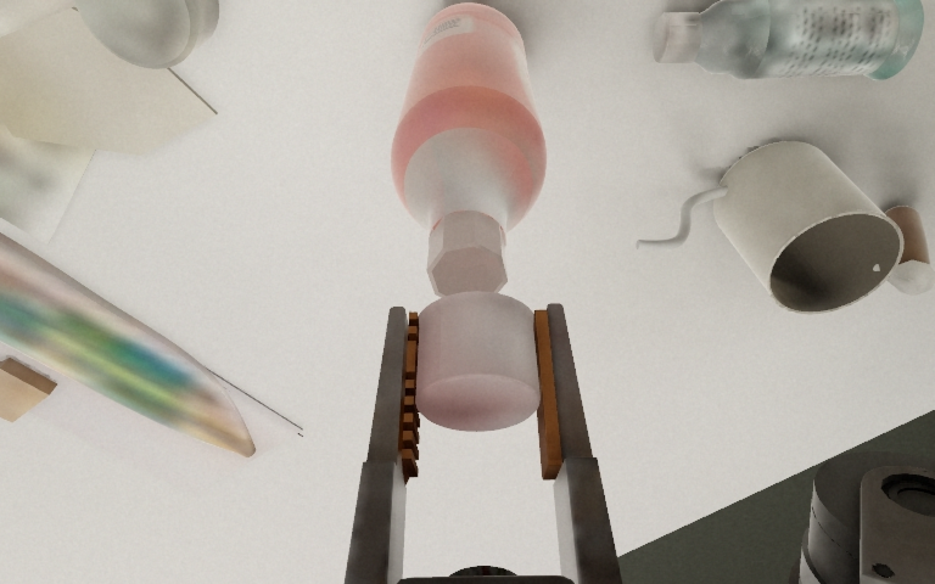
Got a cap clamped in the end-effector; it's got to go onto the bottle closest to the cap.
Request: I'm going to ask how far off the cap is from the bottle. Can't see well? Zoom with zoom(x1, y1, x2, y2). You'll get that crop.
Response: zoom(310, 180, 620, 490)
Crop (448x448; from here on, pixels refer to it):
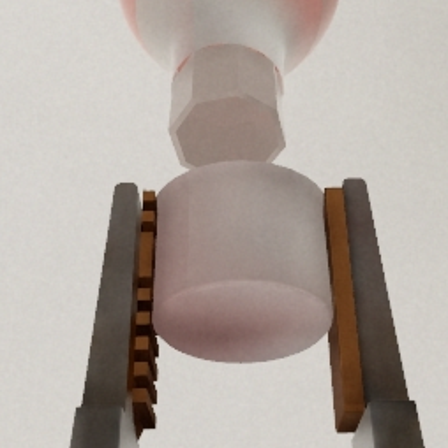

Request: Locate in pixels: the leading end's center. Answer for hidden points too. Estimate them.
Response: [240, 214]

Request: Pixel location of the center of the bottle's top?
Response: [227, 138]

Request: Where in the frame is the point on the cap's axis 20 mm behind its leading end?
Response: [242, 314]

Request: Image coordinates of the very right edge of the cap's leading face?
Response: [328, 213]

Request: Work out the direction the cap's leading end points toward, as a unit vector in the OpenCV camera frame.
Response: [-0.01, -0.79, 0.61]

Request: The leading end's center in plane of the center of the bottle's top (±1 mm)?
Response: no

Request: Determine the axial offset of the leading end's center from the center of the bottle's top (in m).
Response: 0.026 m

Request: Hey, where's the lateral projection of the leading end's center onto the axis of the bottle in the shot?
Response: [227, 223]

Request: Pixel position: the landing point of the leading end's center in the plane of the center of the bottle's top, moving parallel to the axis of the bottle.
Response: [238, 129]

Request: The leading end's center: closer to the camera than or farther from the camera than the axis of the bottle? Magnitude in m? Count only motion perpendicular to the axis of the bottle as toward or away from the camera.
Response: closer, 0.002 m

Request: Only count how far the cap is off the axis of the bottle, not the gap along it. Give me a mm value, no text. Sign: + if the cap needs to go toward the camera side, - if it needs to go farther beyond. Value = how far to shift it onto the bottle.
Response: -2

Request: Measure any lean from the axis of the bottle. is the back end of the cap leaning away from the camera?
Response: yes

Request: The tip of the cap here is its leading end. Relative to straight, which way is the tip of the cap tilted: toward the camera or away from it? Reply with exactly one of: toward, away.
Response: toward

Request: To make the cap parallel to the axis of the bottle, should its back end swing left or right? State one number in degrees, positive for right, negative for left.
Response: 0

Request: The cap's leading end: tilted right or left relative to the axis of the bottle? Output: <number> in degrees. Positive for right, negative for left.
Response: 0
